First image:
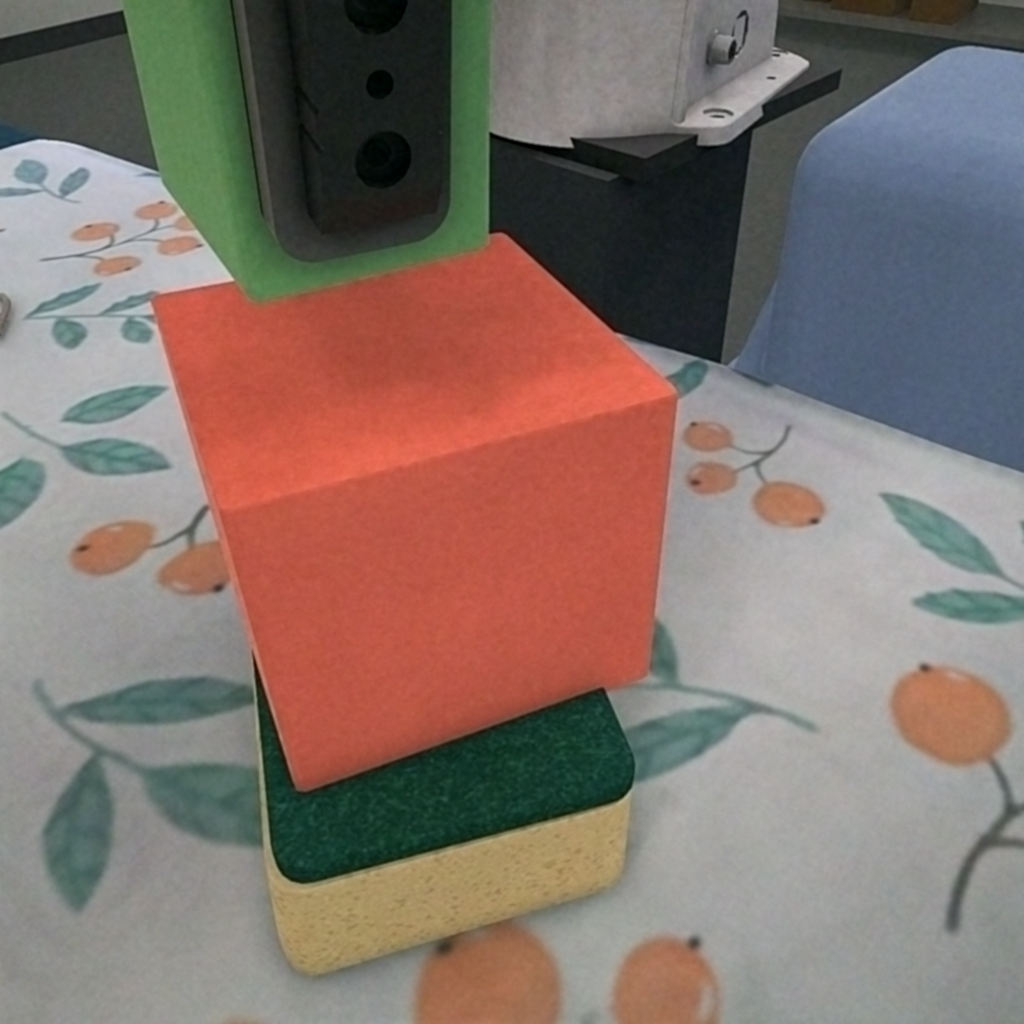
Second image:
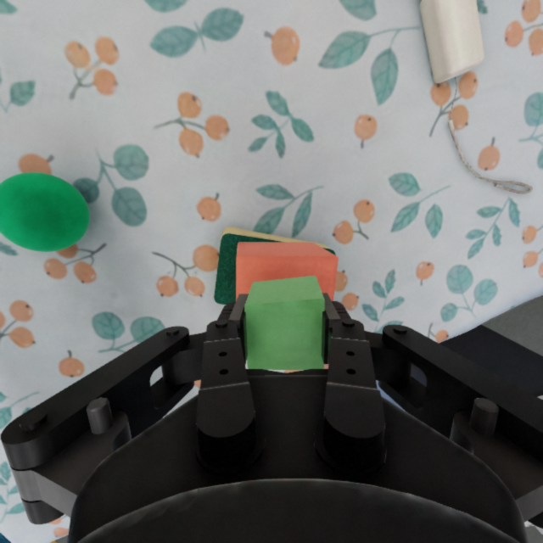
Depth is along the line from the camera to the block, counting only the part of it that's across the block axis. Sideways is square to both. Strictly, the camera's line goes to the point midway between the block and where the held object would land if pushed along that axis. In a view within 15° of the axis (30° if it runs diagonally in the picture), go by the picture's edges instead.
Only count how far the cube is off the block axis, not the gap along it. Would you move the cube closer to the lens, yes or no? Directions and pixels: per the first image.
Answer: No
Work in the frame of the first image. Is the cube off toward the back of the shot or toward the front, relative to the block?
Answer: Toward the front
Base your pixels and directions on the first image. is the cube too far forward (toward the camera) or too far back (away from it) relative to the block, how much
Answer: too far forward, 7.2 mm
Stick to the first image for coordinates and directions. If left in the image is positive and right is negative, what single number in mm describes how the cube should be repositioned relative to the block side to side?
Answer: -8.2 mm
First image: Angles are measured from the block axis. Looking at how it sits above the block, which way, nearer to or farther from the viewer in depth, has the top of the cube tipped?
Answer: Toward the viewer
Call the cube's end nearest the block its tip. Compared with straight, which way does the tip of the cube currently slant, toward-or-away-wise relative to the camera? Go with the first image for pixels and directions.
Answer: Away from the camera
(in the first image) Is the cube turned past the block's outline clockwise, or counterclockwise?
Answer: counterclockwise
